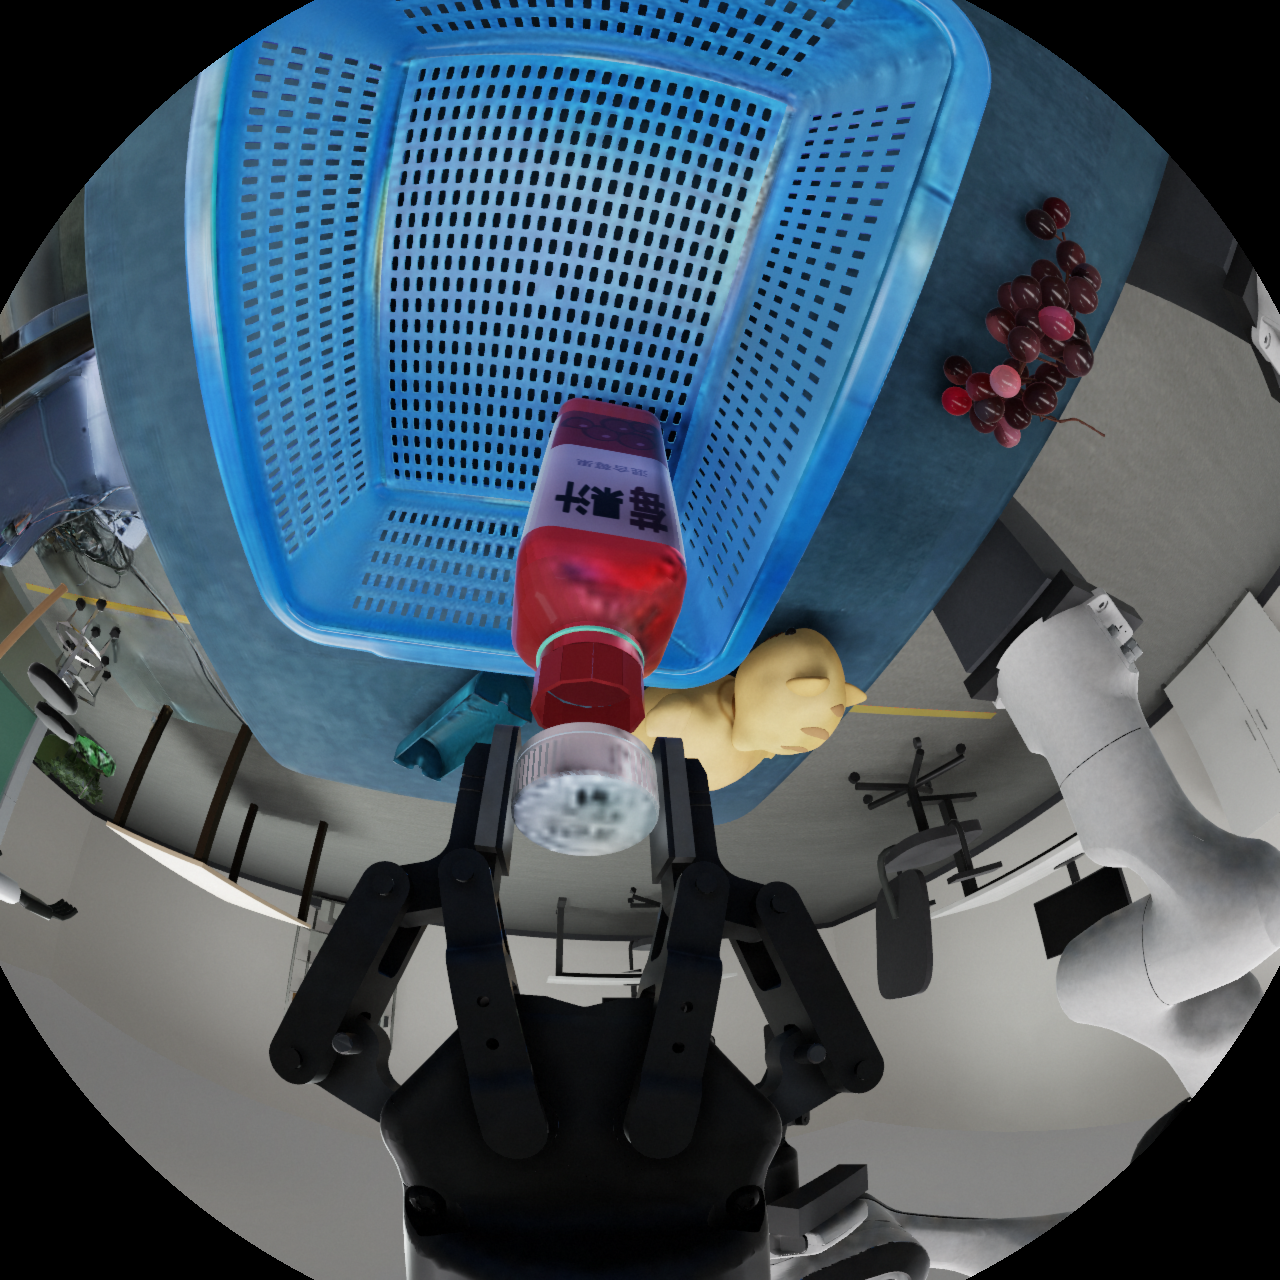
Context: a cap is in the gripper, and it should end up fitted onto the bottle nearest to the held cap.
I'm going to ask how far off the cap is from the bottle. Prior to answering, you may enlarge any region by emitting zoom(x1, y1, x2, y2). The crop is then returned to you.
zoom(430, 610, 710, 890)
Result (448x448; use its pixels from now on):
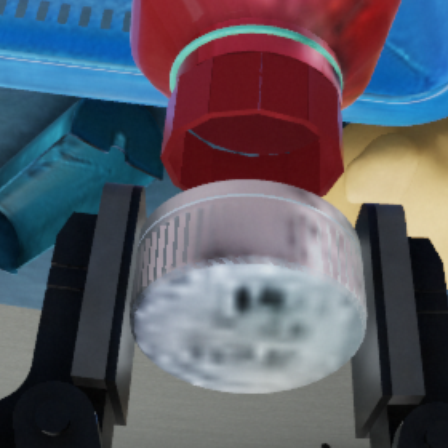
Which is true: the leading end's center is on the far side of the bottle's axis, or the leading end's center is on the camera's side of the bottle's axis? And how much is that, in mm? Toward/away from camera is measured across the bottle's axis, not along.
4.1 mm to the far side
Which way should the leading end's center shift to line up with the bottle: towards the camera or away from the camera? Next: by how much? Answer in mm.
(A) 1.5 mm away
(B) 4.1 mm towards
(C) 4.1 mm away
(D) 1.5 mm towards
B
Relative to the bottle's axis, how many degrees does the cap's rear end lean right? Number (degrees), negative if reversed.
+1
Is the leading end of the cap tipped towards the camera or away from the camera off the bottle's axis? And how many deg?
13° away
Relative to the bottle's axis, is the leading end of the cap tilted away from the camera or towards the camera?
away
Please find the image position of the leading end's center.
(248, 260)
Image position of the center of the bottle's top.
(252, 165)
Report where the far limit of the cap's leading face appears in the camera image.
(246, 325)
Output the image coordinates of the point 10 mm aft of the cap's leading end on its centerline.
(248, 304)
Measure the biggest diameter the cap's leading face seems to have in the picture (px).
224
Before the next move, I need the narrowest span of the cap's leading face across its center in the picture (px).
145
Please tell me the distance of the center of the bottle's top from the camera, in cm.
14.8 cm
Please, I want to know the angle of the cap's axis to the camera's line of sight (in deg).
50
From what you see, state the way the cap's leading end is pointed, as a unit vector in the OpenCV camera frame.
[-0.07, -0.56, 0.82]
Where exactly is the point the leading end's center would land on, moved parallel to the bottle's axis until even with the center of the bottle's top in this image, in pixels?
(251, 177)
